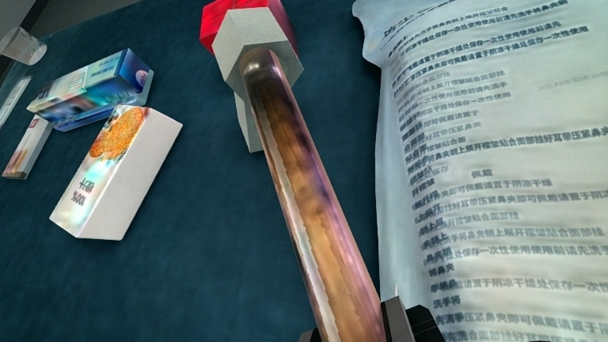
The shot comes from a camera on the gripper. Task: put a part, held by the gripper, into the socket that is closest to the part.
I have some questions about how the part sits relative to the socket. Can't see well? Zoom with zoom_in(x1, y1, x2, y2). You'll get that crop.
zoom_in(130, 0, 330, 200)
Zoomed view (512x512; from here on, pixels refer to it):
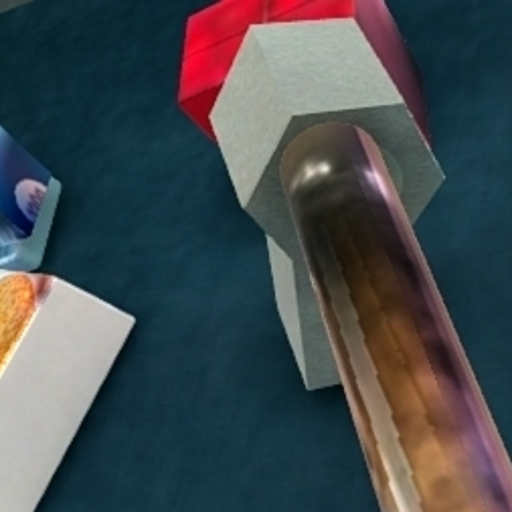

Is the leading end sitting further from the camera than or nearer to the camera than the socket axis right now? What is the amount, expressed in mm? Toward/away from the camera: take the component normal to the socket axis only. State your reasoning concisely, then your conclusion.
Leading end at (329, 164), socket at (348, 193)
Gap along the axis ≈ 2.1 mm
Pushed straight in, it lands at (327, 159)
Its miss has a component of 39.5 px nearer to the camera
Scale that way ≈ 3.45 px/mm
Offset = 39.5 / 3.45 = 11.4 mm
=> 11.4 mm nearer

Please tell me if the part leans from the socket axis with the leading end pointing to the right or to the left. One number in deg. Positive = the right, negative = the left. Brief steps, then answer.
Leading end at (329, 164)
50 mm back along its center line: (386, 320)
If it were straight, that would be at (401, 312)
The difference has a component of 17.0 px to the left
At about 5.0 px/mm, that's 17.0 / 5.0 = 3.4 mm
Its back end leans asin(3.4 / 50) = 4° that way, so its leading end points to the right
=> 4

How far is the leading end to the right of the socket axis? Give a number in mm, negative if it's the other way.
-1.1

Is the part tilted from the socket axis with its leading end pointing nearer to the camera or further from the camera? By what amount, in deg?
0°

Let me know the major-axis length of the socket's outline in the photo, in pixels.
114

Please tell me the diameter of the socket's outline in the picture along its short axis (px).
93

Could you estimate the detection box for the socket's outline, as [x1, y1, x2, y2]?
[292, 140, 402, 239]

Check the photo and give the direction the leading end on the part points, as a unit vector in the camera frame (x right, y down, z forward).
[-0.30, -0.81, 0.51]

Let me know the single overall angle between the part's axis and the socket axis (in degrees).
4
